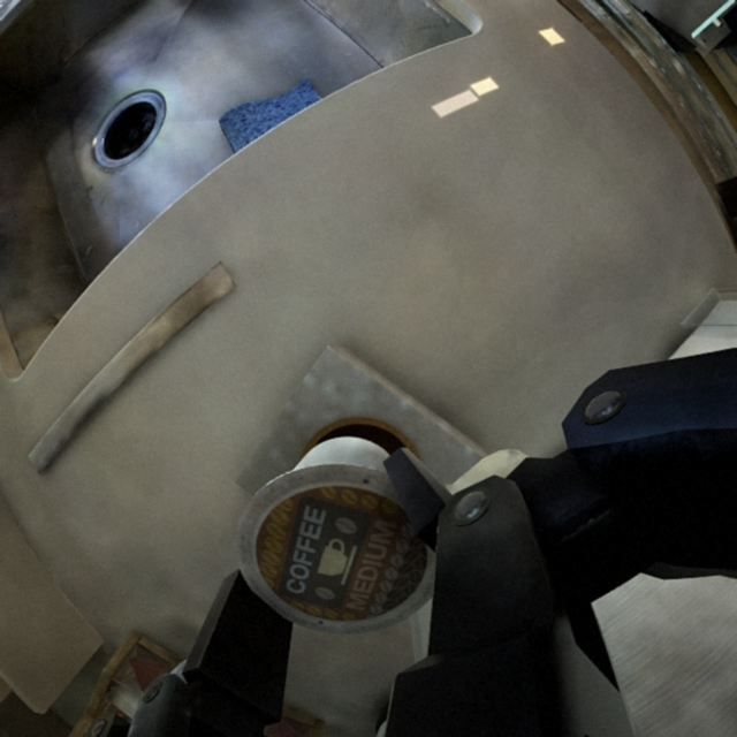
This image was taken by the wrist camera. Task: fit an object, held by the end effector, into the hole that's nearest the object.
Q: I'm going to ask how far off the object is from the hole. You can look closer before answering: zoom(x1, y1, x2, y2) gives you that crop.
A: zoom(190, 380, 450, 640)
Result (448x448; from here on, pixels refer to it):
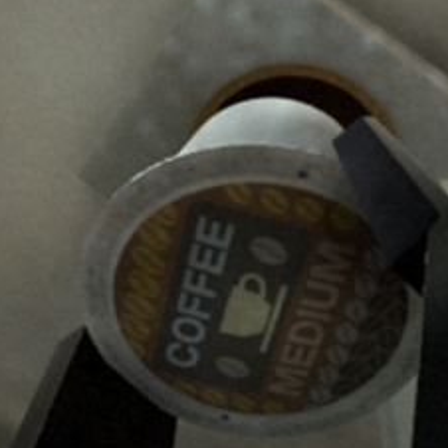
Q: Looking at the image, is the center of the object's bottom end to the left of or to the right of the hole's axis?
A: Left
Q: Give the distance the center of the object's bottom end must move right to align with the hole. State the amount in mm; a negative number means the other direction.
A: 3.7
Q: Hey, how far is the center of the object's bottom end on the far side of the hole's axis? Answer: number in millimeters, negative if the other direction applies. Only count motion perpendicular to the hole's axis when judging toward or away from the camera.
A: -2.6
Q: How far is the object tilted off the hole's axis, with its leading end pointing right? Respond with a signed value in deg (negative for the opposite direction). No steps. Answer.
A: -1
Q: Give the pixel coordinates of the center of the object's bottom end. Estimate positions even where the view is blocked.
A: [272, 183]
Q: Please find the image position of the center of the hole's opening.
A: [292, 168]
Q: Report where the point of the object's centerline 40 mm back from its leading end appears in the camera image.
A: [260, 295]
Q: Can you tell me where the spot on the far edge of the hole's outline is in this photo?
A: [280, 249]
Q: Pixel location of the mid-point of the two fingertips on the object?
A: [250, 277]
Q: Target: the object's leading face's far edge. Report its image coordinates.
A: [262, 260]
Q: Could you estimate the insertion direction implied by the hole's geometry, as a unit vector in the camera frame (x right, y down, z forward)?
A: [0.02, -0.09, 1.00]
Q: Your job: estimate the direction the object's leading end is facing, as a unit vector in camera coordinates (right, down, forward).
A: [-0.01, -0.10, 0.99]
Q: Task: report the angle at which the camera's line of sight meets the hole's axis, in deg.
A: 22°
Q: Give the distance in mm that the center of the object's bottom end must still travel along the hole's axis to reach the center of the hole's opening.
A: 15.8 mm
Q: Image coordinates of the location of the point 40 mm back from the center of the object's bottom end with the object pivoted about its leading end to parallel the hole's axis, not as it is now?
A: [253, 293]
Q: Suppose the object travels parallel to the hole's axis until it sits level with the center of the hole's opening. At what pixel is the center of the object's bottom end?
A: [277, 155]
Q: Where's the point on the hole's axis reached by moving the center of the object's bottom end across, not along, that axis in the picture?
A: [289, 197]
